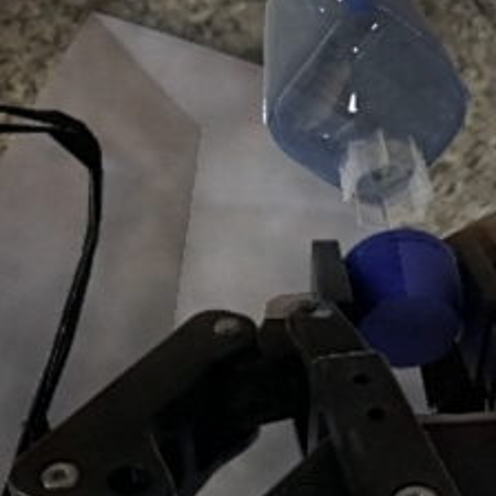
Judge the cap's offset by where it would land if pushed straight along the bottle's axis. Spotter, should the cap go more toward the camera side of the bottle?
Yes
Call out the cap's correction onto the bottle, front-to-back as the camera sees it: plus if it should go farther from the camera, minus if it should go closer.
-4.6 mm
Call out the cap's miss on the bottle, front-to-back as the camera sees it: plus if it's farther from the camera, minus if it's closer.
+4.6 mm
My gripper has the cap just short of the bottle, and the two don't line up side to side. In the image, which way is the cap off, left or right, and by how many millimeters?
Left, 2.4 mm
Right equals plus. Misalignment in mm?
-2.4 mm
